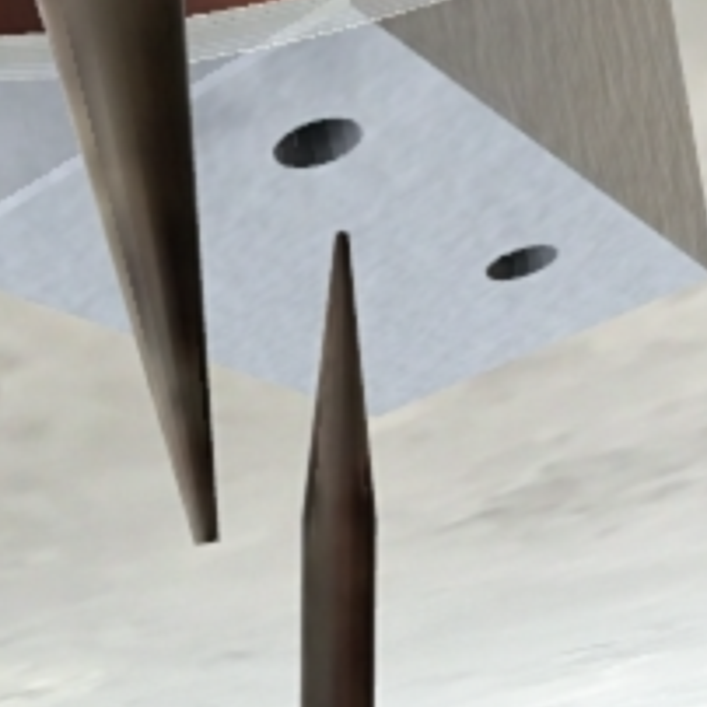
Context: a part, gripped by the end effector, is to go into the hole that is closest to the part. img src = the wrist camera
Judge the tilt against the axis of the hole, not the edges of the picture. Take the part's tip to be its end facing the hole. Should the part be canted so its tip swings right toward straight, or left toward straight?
Left
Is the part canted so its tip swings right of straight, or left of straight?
Right
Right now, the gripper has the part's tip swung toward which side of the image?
Right
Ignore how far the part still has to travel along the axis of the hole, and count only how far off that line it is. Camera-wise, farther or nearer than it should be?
Nearer
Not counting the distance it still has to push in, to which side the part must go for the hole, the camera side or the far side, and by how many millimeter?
To the far side, 3.4 mm.
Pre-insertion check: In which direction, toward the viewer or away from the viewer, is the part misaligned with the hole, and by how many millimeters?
Toward the viewer, 3.4 mm
